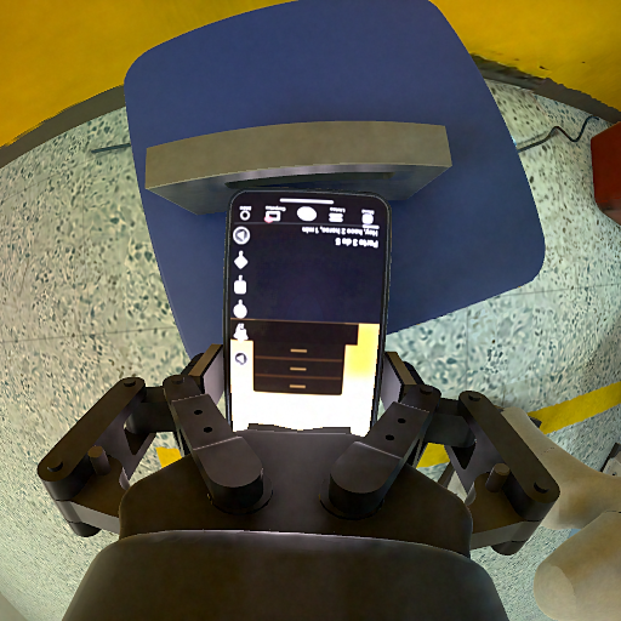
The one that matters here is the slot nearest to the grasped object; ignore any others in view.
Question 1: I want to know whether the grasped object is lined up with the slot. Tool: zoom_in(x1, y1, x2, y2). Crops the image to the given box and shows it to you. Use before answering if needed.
zoom_in(90, 130, 420, 460)
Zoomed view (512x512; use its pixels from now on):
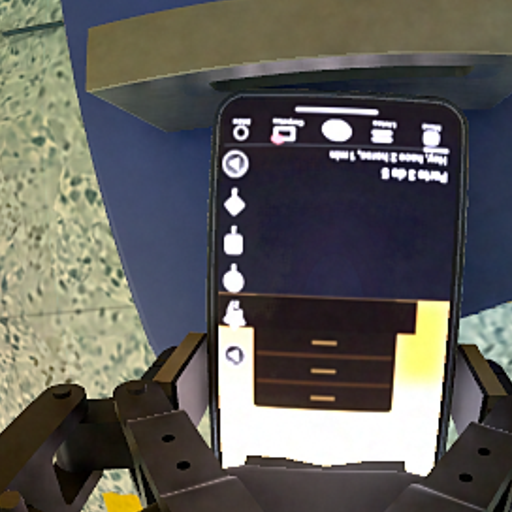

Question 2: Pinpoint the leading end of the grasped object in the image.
(342, 92)

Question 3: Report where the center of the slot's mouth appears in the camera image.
(342, 74)

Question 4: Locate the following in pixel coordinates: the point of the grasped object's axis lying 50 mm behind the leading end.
(335, 257)

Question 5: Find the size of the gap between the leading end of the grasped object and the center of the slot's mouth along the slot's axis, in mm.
4.1 mm

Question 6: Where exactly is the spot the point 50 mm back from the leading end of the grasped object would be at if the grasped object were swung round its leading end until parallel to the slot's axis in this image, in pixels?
(354, 257)

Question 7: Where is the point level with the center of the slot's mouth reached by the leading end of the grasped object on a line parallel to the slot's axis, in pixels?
(341, 80)

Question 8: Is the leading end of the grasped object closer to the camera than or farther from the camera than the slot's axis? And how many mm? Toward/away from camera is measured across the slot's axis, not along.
Farther, 5.6 mm

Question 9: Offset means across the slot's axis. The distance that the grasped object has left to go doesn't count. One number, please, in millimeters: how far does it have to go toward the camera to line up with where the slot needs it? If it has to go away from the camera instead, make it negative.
+5.6 mm

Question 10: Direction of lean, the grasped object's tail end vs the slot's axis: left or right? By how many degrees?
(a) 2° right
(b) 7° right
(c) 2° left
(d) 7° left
d
